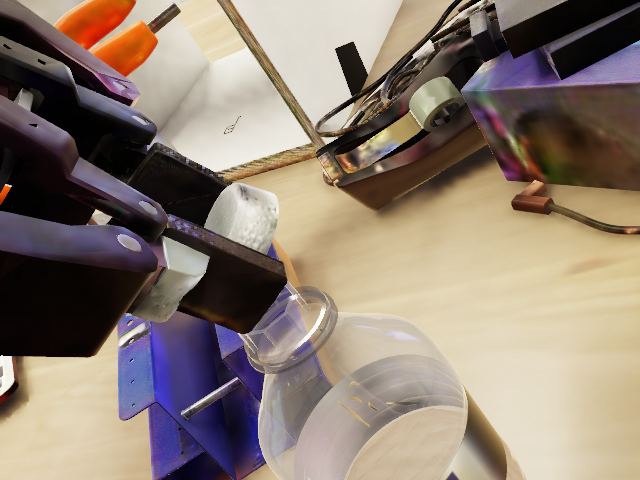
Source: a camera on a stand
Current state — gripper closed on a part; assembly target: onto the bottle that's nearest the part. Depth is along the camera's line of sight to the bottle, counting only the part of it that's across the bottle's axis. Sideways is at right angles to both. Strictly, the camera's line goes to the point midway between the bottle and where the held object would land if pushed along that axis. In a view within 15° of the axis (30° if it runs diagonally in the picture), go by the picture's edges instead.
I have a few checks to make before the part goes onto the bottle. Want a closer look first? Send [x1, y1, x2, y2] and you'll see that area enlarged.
[120, 160, 370, 410]
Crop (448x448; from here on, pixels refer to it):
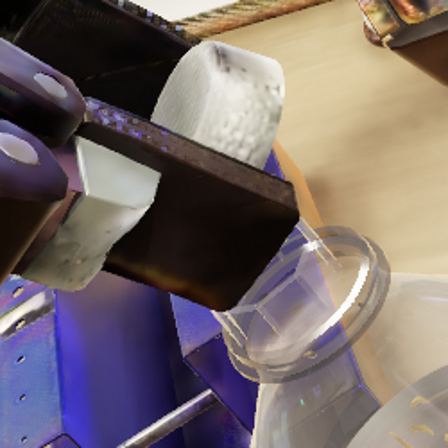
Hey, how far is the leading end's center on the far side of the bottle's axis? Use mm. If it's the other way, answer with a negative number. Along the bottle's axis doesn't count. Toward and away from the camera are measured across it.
8.0
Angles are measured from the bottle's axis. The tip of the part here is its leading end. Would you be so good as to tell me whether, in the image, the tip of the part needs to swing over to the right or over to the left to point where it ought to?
It needs to swing 29° over to the left.
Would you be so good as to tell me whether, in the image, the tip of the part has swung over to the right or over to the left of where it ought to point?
It has swung 29° over to the right.
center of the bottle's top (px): [257, 264]
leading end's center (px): [242, 138]
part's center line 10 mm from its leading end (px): [184, 116]
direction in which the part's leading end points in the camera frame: [0.84, 0.32, 0.43]
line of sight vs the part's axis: 69°
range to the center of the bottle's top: 22.0 cm
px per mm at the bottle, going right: 6.5
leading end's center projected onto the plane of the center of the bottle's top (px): [292, 202]
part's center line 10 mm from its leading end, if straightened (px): [206, 92]
